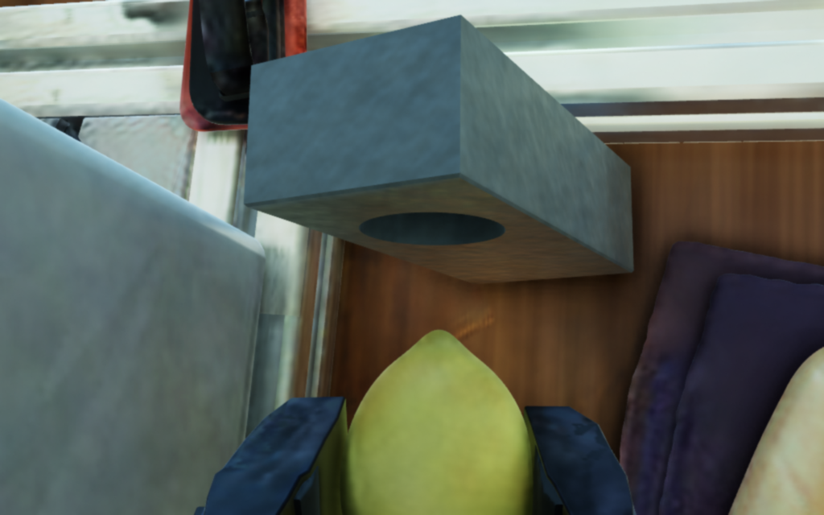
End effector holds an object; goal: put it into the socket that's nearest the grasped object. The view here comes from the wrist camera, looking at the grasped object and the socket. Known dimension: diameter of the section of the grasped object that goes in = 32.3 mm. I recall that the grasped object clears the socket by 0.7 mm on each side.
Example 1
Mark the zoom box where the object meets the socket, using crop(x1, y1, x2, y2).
crop(190, 45, 660, 515)
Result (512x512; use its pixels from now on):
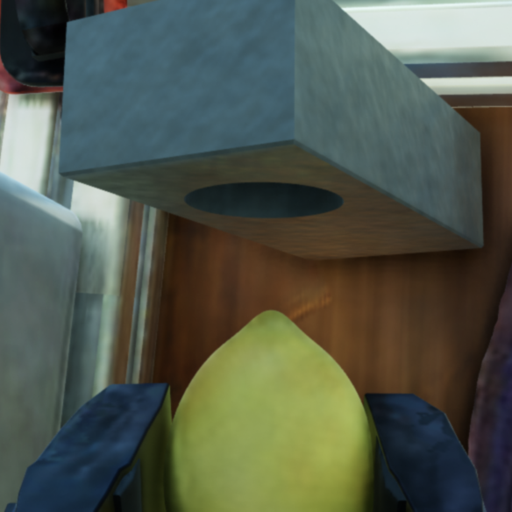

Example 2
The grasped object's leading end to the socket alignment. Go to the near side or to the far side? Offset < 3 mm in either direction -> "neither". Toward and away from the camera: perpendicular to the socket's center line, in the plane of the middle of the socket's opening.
neither
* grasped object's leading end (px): (271, 311)
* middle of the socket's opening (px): (264, 201)
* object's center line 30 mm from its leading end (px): (270, 458)
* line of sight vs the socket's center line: 77°
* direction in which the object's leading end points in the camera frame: [0.02, -0.92, 0.39]
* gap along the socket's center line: 23.1 mm

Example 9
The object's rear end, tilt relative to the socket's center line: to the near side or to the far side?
near side

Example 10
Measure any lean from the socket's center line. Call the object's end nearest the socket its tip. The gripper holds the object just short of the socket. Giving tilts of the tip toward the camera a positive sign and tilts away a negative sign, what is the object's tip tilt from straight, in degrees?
-12°
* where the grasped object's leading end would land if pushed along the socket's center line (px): (272, 201)
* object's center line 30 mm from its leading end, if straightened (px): (270, 460)
